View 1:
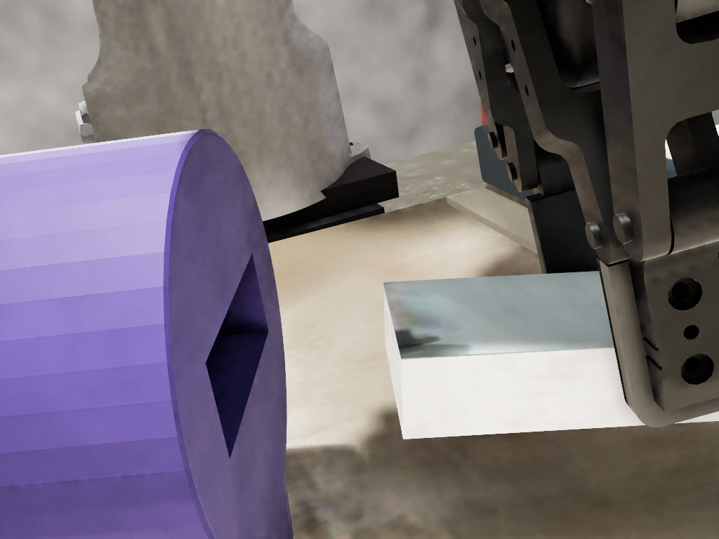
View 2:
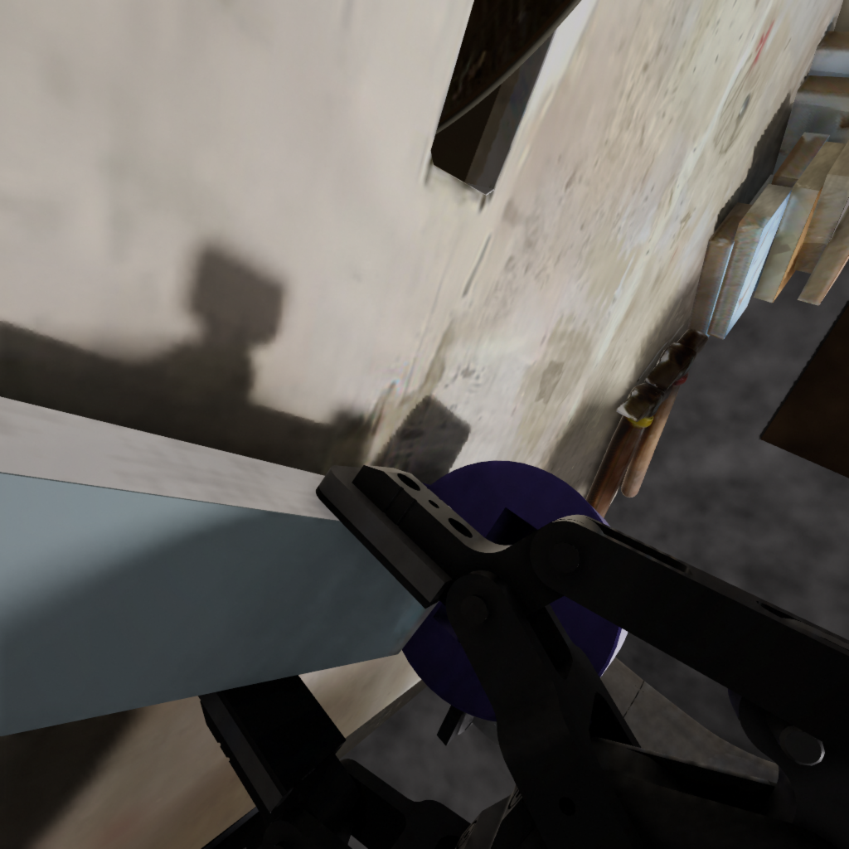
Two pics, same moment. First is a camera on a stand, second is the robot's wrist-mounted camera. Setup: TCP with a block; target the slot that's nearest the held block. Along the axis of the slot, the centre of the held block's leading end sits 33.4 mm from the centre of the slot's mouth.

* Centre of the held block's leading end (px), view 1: (392, 351)
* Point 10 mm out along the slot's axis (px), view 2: (482, 579)
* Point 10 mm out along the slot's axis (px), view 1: (284, 340)
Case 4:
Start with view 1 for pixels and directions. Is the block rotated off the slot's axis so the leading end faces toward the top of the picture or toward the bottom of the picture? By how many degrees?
Up, 3 degrees
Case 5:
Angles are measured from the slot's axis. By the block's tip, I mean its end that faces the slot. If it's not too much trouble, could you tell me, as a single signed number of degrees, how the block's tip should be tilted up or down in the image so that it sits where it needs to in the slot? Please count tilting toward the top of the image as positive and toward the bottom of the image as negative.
-3°
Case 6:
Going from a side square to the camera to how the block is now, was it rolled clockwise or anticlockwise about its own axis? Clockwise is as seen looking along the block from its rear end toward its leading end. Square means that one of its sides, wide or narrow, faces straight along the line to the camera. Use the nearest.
Anticlockwise
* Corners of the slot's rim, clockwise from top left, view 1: (252, 252), (268, 331), (229, 459), (205, 362)
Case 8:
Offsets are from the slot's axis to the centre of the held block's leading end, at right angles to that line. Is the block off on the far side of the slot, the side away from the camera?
Yes
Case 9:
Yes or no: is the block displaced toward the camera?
No
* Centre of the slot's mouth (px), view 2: (490, 580)
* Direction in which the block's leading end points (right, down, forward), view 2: [0.57, 0.27, 0.78]
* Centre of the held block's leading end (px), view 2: (423, 579)
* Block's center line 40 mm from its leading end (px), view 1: (556, 342)
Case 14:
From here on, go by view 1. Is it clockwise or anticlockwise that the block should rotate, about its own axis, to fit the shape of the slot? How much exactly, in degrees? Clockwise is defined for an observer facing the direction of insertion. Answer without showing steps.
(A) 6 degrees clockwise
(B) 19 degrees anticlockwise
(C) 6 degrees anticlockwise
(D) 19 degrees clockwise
C
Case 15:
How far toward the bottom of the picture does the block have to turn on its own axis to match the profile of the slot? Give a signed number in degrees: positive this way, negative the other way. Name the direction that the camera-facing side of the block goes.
6
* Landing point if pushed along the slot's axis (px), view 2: (460, 579)
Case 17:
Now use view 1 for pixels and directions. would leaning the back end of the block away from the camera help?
no
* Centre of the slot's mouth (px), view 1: (242, 344)
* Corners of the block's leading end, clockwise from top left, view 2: (449, 506), (484, 542), (398, 654), (369, 612)
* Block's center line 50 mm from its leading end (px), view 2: (317, 578)
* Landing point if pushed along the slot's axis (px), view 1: (256, 365)
